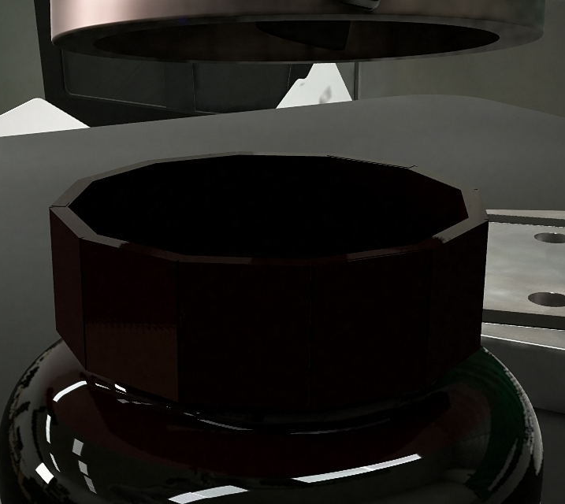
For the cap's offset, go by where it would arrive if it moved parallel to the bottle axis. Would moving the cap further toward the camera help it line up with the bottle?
Yes
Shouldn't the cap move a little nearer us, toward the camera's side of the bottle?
Yes
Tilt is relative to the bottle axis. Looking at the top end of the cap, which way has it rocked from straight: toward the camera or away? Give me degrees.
Away from the camera, 12.8°
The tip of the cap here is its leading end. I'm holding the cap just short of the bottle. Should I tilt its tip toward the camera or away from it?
Away from the camera.
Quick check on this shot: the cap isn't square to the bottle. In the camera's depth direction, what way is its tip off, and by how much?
Toward the camera, 12.8°
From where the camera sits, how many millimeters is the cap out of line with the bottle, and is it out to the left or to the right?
3 mm, to the right
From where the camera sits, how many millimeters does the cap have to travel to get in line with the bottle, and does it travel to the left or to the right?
3 mm, to the left
